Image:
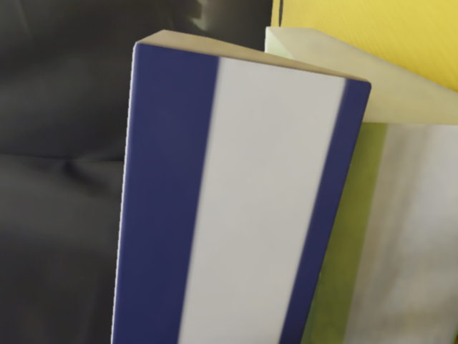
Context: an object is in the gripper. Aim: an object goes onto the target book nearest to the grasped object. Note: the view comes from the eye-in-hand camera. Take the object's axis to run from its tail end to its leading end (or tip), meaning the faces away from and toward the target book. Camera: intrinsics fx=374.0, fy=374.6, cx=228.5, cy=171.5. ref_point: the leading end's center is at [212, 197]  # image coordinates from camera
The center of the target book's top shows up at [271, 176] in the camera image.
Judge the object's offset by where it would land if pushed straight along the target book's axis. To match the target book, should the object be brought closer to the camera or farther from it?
Farther
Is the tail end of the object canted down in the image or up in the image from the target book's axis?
Up
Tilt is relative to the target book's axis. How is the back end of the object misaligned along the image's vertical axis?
Tilted up
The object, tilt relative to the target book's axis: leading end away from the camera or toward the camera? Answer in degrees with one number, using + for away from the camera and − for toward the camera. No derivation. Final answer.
12
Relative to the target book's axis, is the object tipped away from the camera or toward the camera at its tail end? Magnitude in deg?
Toward, 12 deg
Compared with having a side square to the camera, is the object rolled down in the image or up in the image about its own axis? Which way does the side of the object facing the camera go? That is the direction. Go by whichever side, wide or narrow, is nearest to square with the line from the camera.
Down
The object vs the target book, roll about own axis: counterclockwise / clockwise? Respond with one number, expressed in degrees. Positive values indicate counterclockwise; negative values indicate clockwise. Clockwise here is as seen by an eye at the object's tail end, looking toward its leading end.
5
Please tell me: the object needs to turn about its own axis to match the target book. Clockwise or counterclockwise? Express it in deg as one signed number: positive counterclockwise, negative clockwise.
-5
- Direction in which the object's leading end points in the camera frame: [0.98, 0.10, 0.20]
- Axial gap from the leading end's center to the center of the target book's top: 34.1 mm
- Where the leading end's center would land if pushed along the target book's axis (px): [276, 200]
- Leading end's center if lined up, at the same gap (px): [215, 174]
